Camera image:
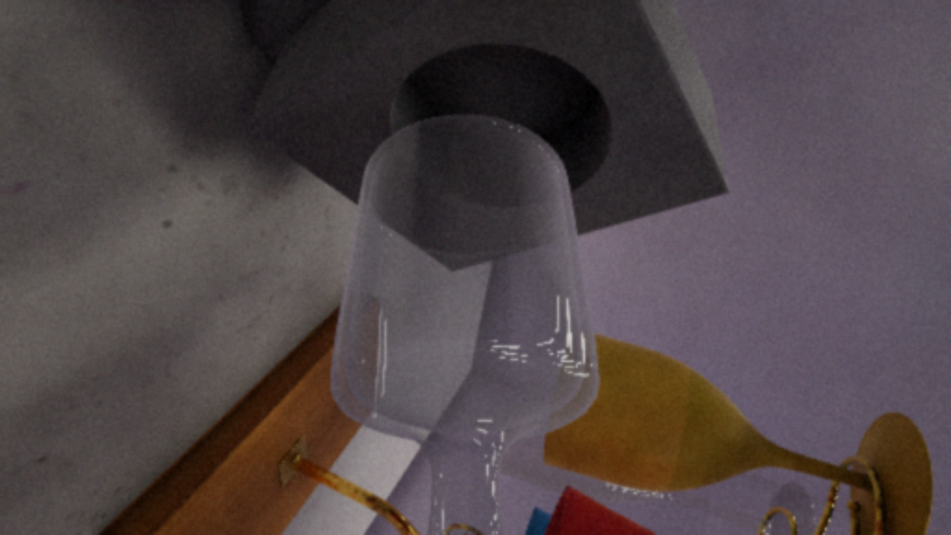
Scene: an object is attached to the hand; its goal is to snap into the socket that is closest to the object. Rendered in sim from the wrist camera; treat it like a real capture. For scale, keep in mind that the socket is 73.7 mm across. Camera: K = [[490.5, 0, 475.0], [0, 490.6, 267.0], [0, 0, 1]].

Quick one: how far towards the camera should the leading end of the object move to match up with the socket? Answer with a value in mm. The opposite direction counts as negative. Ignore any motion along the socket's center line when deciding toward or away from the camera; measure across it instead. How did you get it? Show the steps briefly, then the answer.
Leading end at (465,197), socket at (498,141)
Gap along the axis ≈ 17.8 mm
Pushed straight in, it lands at (471,157)
Its miss has a component of 19.5 px further from the camera
Scale that way ≈ 2.02 px/mm
Offset = 19.5 / 2.02 = 9.7 mm
Answer: 9.7

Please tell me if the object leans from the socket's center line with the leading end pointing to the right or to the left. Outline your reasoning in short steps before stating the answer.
Leading end at (465,197)
50 mm back along its center line: (465,329)
If it were straight, that would be at (445,335)
The difference has a component of 19.2 px to the right
At about 3.54 px/mm, that's 19.2 / 3.54 = 5.4 mm
Its rear end leans asin(5.4 / 50) = 6° that way, so its leading end points to the left
Answer: left

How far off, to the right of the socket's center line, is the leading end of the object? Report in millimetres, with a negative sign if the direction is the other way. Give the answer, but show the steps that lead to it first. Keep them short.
Leading end at (465,197), socket at (498,141)
Gap along the axis ≈ 17.8 mm
Pushed straight in, it lands at (471,157)
Its miss has a component of 24.9 px to the left
Scale that way ≈ 2.89 px/mm
Offset = 24.9 / 2.89 = 8.6 mm
Answer: -8.6

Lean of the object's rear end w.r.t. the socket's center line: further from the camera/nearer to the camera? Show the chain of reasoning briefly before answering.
If it were straight, the object would be seen about 53° from end-on
It's seen about 47° from end-on
Its rear end leans 53 - 47 = 6° nearer to the camera, so its leading end points further from the camera
Answer: nearer

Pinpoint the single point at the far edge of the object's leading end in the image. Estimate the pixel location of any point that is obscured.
(460,257)

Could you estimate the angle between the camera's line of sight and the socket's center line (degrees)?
46°

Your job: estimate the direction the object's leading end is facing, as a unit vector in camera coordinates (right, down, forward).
[-0.01, -0.82, 0.57]
